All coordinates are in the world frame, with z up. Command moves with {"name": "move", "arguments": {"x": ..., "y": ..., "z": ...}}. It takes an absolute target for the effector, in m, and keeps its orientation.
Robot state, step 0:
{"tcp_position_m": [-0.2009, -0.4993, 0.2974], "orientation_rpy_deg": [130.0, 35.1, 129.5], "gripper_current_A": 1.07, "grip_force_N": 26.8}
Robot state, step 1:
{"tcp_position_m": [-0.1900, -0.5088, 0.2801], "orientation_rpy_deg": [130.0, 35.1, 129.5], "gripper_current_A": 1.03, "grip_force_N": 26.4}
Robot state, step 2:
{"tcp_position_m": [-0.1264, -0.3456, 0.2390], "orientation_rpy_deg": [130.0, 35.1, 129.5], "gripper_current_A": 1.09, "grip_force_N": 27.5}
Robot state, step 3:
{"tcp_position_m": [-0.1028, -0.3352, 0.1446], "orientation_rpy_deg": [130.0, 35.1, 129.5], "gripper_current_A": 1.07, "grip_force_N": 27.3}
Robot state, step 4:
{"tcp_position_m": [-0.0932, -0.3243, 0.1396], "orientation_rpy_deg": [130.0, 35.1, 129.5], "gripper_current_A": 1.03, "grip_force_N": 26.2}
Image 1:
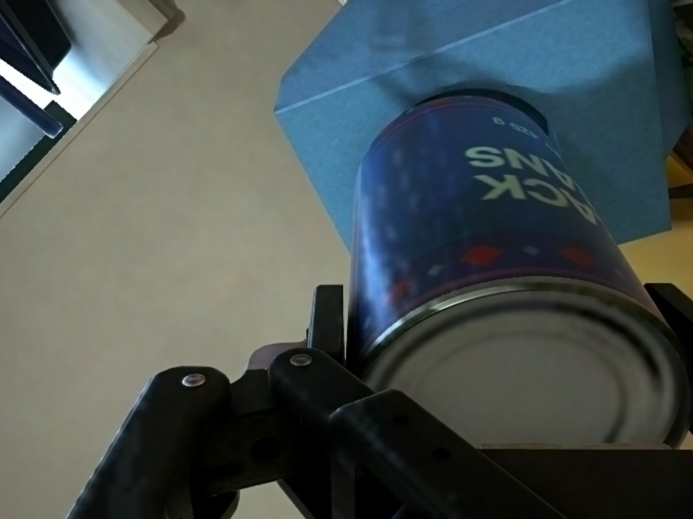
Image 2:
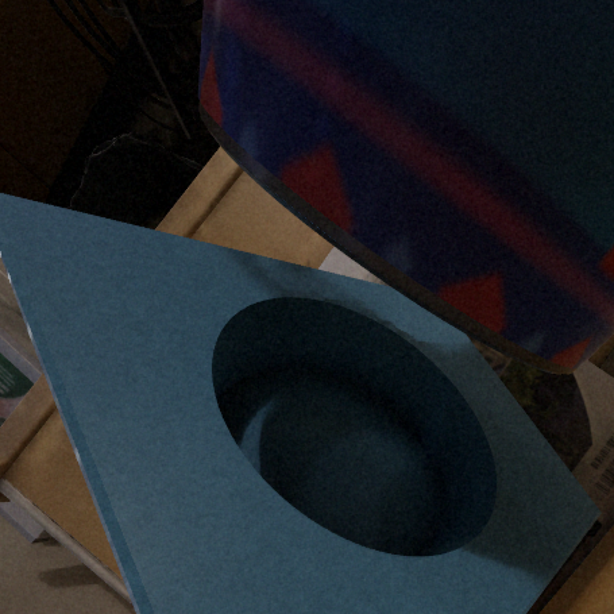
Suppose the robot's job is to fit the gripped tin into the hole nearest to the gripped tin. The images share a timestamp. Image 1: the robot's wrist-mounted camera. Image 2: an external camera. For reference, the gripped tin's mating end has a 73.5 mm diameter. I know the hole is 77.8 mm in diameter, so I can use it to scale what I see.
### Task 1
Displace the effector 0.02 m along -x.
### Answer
{"name": "move", "arguments": {"x": -0.1132, "y": -0.3243, "z": 0.1396}}
